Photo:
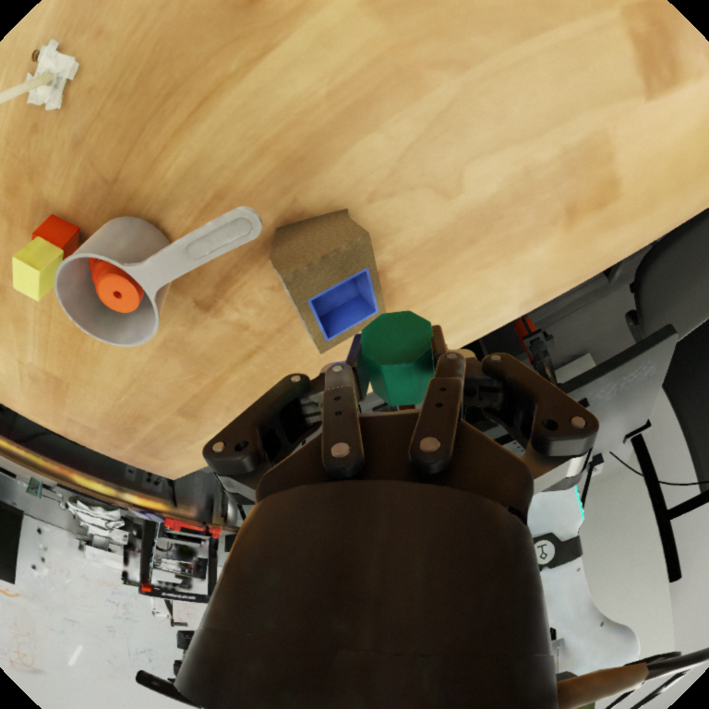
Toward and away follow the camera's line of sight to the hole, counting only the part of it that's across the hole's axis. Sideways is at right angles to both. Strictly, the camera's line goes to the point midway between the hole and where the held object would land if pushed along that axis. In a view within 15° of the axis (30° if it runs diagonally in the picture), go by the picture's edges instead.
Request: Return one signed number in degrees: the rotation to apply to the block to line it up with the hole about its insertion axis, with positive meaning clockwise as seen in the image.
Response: -3

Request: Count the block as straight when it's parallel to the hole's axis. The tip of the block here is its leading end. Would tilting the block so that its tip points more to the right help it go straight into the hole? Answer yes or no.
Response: yes

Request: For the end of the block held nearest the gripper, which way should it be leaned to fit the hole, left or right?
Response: left

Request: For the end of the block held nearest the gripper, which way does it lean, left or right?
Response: right
